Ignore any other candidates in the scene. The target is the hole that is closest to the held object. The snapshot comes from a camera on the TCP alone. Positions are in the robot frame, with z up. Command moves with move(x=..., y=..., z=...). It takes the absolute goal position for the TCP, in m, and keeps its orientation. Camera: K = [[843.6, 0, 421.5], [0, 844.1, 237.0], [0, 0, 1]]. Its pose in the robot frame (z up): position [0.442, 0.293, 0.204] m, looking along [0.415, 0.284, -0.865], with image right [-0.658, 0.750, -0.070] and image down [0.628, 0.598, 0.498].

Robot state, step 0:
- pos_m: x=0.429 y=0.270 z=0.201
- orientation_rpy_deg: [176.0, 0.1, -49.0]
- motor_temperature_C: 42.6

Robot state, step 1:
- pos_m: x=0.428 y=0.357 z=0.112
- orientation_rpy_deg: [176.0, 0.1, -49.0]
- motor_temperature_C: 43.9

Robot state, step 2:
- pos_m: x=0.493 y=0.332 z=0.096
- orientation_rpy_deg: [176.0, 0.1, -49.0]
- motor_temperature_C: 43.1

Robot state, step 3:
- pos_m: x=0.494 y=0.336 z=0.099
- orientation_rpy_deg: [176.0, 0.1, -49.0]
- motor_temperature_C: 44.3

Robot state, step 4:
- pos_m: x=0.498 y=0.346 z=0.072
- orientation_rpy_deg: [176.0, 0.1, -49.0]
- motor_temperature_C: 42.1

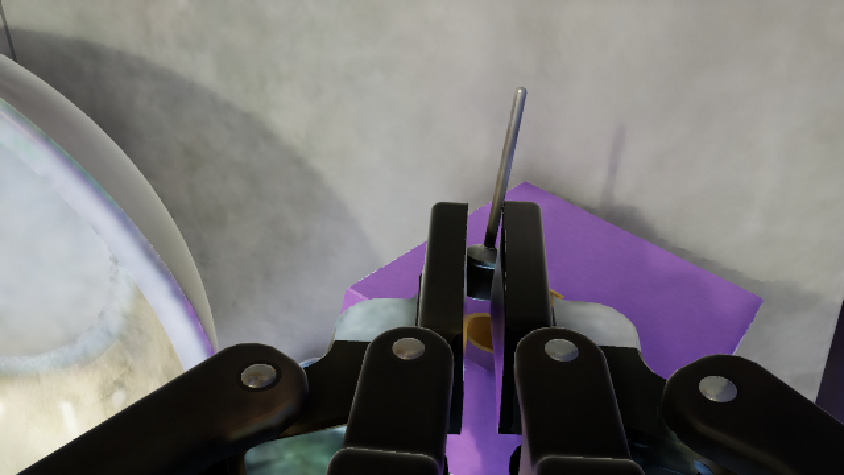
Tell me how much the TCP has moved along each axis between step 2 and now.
x=0.005 y=0.014 z=-0.024
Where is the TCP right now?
x=0.498 y=0.346 z=0.072
